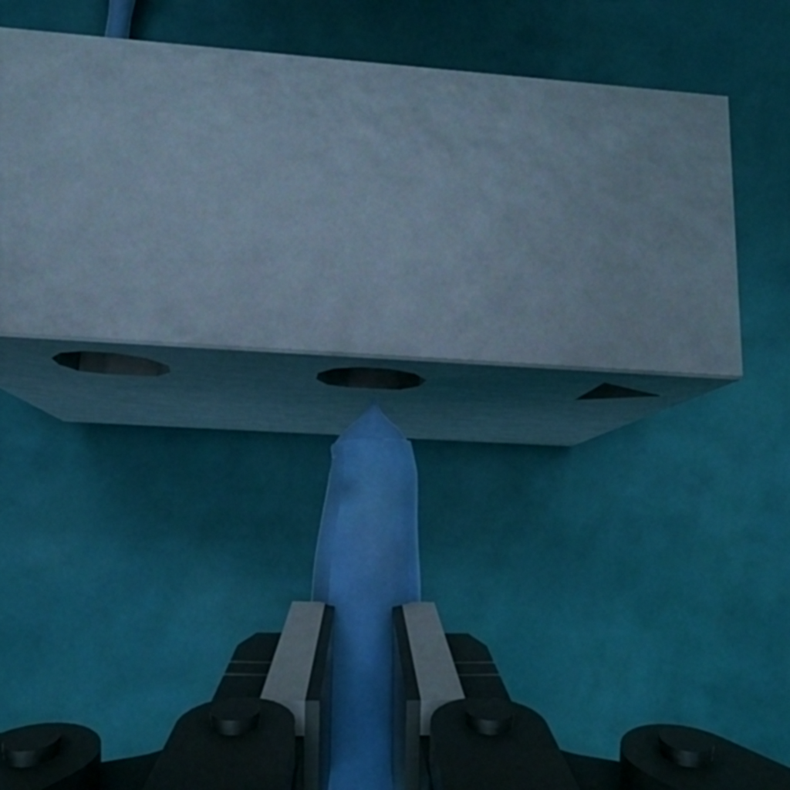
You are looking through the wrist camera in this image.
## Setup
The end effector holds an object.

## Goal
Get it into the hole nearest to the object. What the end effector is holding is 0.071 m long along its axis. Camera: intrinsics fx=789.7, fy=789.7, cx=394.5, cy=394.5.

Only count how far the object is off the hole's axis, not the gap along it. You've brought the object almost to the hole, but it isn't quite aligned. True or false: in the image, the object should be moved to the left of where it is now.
True
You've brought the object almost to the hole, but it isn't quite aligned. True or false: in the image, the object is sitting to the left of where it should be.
False
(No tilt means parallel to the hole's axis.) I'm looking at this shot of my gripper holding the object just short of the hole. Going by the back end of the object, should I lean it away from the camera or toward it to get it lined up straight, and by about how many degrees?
Away from the camera, 3°
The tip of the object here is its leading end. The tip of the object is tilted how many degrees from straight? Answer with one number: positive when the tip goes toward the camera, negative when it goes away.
-3°
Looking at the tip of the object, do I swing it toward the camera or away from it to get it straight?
Toward
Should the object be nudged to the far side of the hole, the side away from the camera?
Yes
